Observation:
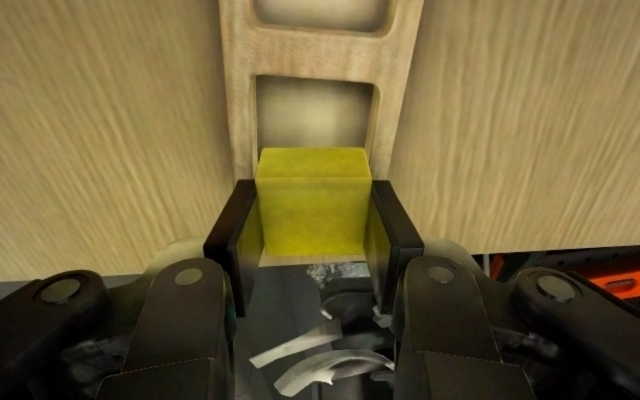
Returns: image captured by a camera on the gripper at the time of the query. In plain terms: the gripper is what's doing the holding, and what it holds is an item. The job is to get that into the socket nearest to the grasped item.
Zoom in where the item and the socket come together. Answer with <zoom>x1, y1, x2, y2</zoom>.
<zoom>190, 0, 540, 350</zoom>
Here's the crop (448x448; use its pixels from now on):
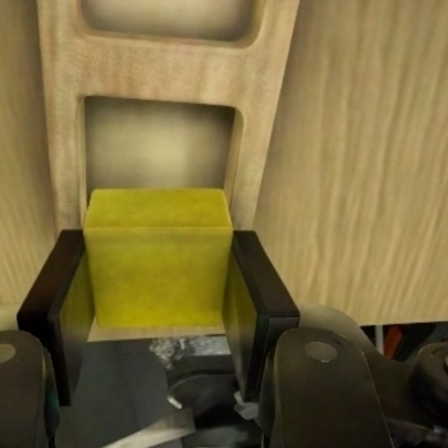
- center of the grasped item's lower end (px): [158, 238]
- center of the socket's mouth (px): [157, 179]
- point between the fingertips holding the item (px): [158, 260]
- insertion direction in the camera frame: [-0.02, -0.55, 0.84]
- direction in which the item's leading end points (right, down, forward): [-0.02, -0.63, 0.78]
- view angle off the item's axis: 36.7°
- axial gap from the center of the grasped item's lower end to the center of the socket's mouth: 6 mm
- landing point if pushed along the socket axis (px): [158, 227]
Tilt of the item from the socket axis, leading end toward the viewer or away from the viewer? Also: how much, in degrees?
5.9° toward
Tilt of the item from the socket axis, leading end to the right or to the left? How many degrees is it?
0.2° left
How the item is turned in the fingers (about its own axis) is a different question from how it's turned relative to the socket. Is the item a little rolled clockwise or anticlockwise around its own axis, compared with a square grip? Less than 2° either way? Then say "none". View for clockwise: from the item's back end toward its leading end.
none
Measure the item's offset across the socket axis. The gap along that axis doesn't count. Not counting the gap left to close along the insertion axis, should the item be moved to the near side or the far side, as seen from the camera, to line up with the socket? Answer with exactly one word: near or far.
near
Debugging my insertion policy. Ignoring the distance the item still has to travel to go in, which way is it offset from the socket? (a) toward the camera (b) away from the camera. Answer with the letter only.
b
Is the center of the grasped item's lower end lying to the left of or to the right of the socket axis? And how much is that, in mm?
0 mm
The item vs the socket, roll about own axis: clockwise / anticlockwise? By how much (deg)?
4.5° anticlockwise
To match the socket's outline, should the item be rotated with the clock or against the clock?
with
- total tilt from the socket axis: 5.9°
